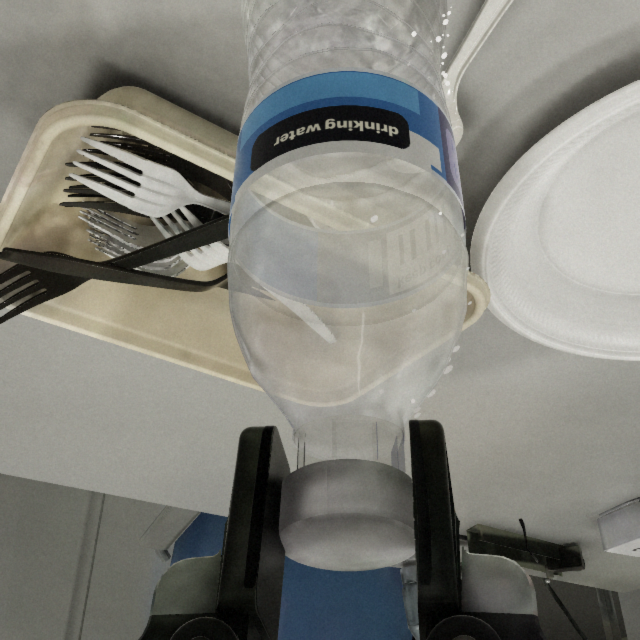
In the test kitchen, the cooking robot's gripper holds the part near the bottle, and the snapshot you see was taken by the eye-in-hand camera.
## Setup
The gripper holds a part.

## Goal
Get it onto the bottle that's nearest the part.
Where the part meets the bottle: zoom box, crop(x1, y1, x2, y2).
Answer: crop(260, 400, 460, 600)
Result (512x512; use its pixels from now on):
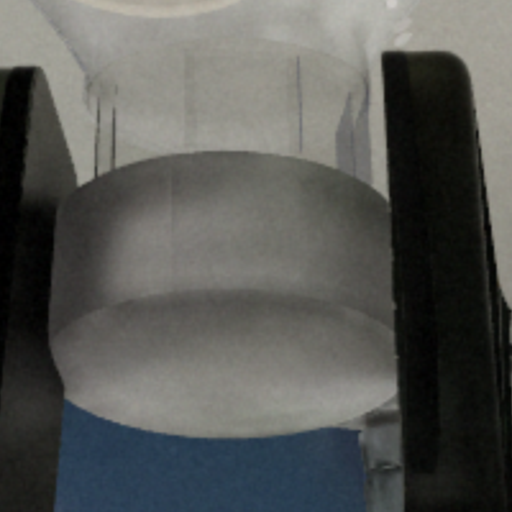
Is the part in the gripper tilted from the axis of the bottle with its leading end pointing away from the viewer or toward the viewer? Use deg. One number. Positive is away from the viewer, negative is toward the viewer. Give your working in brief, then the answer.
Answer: If it were straight, the part would be seen about 69° from end-on
It's seen about 63° from end-on
Its tail end leans 69 - 63 = 6° toward the viewer, so its leading end points away from the viewer
Answer: 6
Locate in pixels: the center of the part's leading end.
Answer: (225, 233)
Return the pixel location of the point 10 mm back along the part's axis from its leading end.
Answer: (226, 349)
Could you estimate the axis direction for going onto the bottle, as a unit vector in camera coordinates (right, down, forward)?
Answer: [0.01, -0.83, 0.56]
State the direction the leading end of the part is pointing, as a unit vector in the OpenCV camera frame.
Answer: [0.02, -0.77, 0.64]
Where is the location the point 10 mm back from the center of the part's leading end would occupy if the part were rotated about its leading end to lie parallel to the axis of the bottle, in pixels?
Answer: (226, 353)
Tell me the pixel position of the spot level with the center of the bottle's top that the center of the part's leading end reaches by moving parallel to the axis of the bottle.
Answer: (224, 198)
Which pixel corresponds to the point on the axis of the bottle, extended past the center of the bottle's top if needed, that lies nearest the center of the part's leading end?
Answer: (228, 234)
